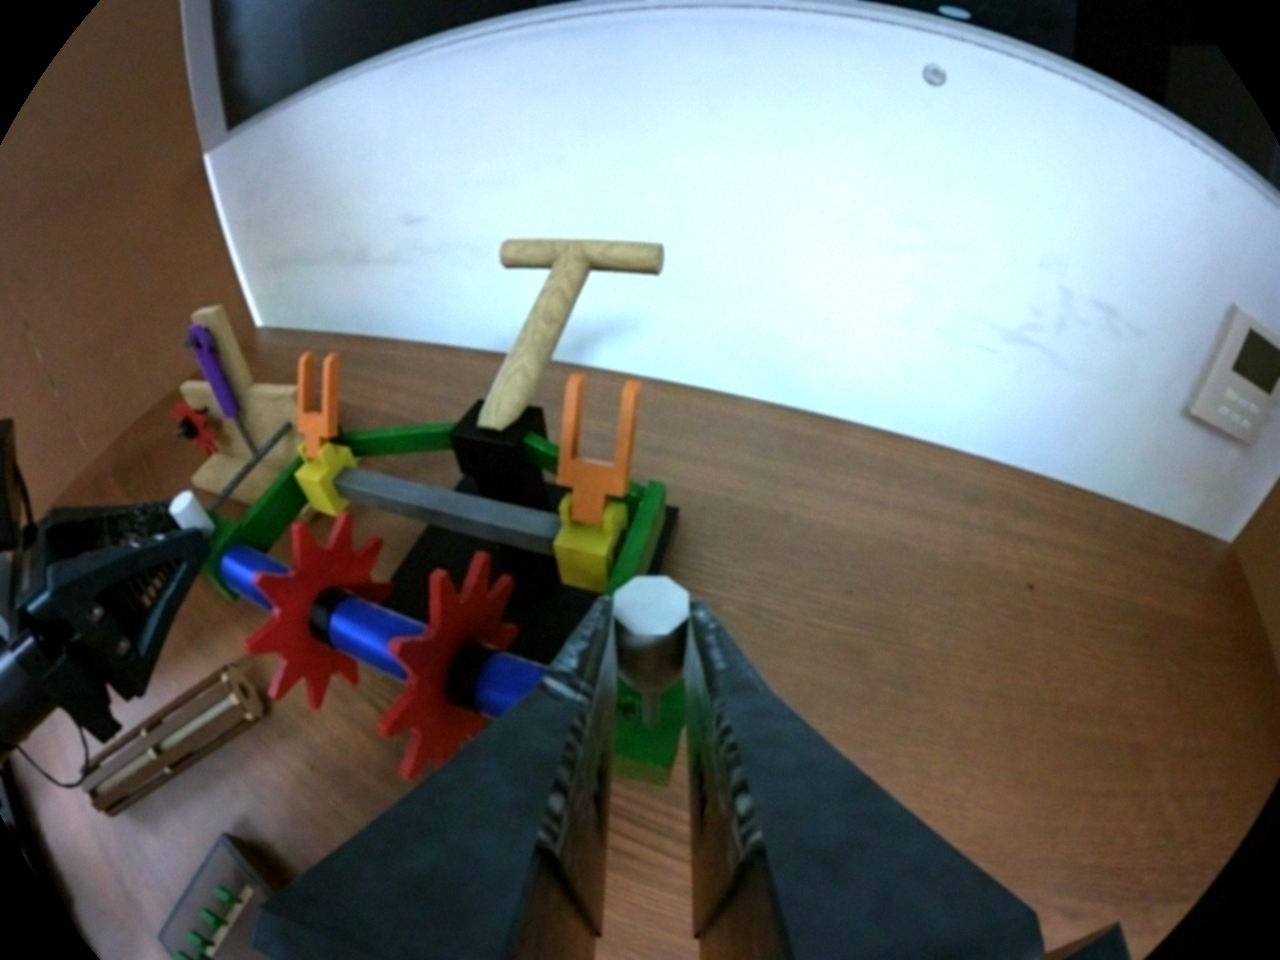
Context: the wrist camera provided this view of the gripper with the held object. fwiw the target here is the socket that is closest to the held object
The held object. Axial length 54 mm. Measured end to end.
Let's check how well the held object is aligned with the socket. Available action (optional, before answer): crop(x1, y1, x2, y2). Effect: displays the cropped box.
crop(580, 660, 700, 780)
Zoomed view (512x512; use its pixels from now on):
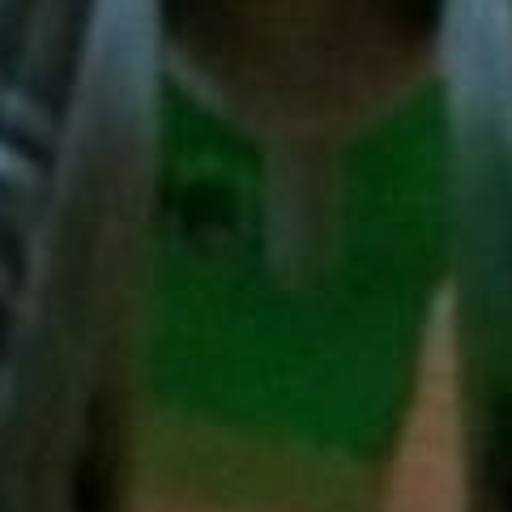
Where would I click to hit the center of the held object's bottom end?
(300, 280)
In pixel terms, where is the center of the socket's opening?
(207, 211)
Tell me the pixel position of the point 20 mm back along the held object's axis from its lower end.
(302, 133)
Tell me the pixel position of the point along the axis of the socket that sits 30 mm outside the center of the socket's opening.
(187, 20)
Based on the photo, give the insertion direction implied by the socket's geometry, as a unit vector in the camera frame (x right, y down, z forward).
[0.02, 0.73, 0.68]
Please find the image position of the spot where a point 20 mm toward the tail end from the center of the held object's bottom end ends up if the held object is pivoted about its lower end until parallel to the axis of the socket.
(301, 167)
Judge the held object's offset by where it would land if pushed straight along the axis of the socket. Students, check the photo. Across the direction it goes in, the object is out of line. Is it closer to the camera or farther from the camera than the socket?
Closer
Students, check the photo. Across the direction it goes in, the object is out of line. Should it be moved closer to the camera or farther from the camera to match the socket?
Farther
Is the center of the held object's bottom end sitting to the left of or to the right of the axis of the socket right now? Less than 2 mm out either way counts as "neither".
right
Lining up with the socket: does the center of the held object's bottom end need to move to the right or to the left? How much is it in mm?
5.8 mm left
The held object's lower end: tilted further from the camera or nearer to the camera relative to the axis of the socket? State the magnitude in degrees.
6.1° nearer
